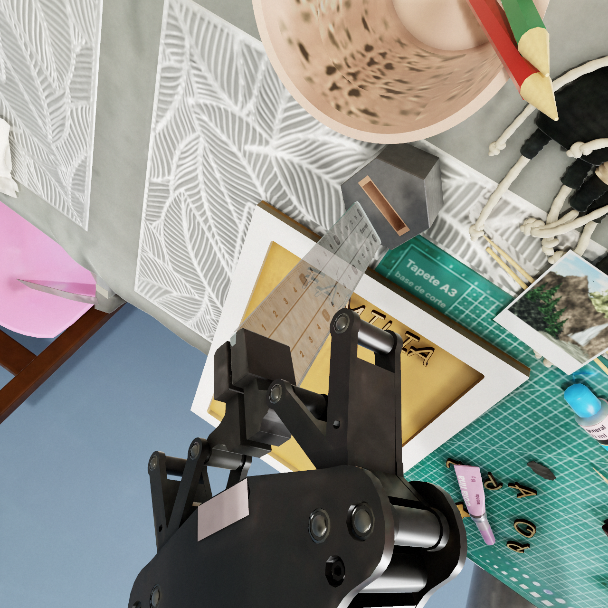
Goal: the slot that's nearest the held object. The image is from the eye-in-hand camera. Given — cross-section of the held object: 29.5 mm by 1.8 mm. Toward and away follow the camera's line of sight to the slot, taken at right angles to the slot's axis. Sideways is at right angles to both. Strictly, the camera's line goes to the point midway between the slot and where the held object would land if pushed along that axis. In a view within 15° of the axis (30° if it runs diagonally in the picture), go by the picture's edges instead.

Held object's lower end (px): [368, 222]
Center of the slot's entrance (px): [384, 206]
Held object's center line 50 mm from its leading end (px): [348, 249]
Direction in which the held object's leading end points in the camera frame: [0.32, -0.43, 0.84]
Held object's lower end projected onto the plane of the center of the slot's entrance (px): [371, 218]
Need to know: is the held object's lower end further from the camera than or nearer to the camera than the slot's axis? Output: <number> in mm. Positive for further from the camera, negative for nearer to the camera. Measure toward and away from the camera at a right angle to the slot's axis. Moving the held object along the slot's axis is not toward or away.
11.9
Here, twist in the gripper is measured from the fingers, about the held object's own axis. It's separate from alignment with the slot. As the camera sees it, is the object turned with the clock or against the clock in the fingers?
with
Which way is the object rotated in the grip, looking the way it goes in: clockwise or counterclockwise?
clockwise
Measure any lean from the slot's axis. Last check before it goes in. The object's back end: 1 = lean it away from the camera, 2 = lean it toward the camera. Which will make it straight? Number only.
1
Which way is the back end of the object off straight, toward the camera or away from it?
Toward the camera, by 13°.
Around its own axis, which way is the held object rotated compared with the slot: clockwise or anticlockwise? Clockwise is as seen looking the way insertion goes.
Clockwise
